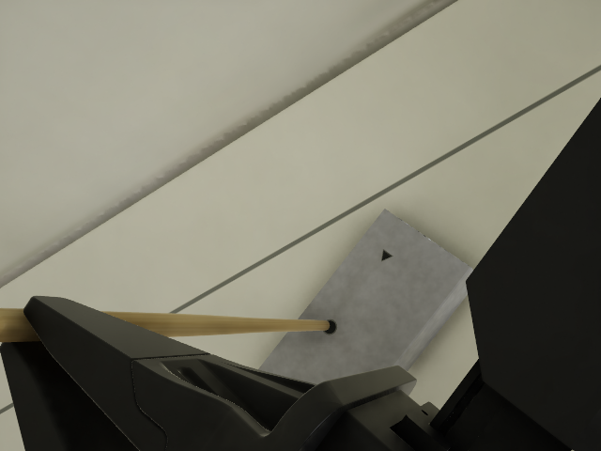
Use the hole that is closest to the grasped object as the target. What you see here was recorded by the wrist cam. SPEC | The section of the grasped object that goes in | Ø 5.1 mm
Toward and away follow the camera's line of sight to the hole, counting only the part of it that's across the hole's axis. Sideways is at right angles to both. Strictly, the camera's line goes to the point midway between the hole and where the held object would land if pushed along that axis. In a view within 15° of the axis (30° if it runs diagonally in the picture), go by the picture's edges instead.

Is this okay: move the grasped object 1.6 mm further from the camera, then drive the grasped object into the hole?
Not yet. That move goes the wrong way. Swing the grasped object's back end 8.9 degrees toward the top of the picture and 5.4 degrees further from the camera, pivoting on its leading end. Move the grasped object 1.6 mm nearer to the camera. Then guide it straight in.

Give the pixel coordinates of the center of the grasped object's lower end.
(325, 325)

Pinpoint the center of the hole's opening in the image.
(329, 327)

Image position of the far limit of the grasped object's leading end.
(321, 323)

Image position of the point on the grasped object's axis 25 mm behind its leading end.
(307, 325)

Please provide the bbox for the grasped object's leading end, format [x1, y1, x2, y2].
[320, 320, 330, 330]

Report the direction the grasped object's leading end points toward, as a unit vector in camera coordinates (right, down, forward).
[0.37, 0.15, 0.92]

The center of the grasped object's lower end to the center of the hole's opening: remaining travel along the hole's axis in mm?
2.1 mm

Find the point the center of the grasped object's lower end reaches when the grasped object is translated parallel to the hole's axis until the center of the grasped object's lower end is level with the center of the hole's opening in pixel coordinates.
(326, 326)
